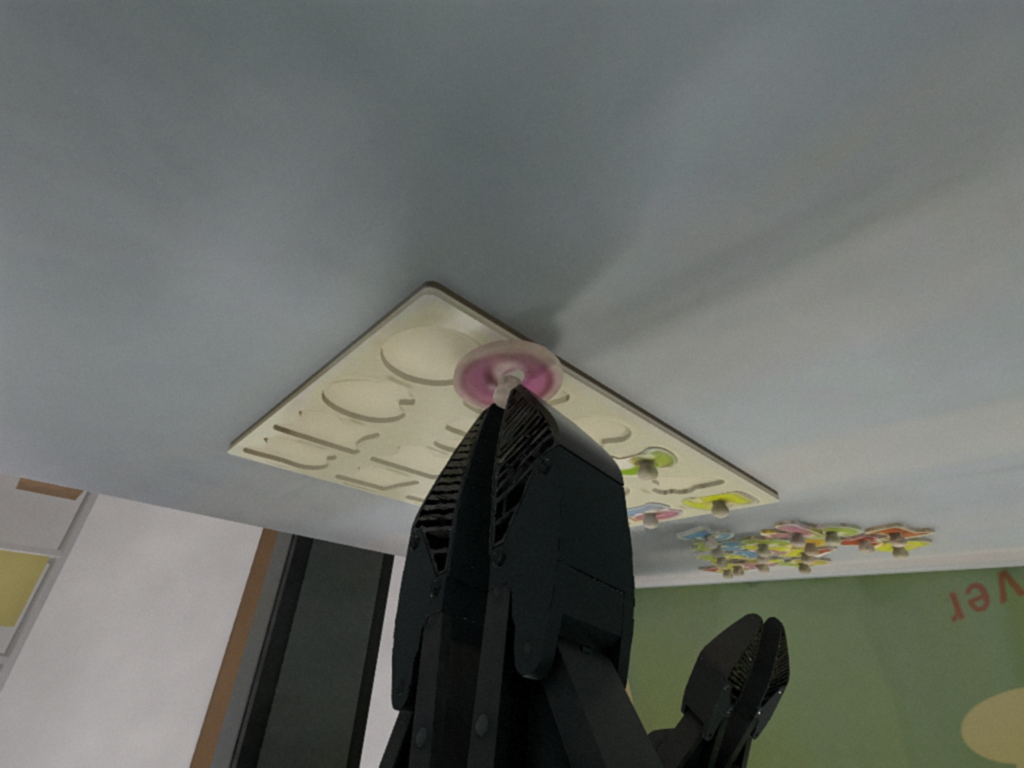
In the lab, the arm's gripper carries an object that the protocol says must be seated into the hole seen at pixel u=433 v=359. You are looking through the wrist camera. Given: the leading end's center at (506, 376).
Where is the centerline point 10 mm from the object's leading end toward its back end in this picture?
(504, 397)
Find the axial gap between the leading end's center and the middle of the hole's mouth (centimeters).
0.8
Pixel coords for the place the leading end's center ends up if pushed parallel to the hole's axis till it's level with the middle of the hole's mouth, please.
(507, 359)
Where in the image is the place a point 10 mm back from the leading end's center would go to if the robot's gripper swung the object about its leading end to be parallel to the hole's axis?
(504, 398)
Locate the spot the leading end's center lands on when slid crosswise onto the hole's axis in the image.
(431, 375)
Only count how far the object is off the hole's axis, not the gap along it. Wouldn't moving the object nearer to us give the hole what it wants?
No
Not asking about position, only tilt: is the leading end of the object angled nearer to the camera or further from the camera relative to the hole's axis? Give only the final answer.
Further
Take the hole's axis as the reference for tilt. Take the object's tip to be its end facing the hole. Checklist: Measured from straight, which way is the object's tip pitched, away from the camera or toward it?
The tip is pitched 7° away from the camera.
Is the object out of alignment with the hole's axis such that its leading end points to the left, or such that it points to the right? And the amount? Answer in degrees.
1° right
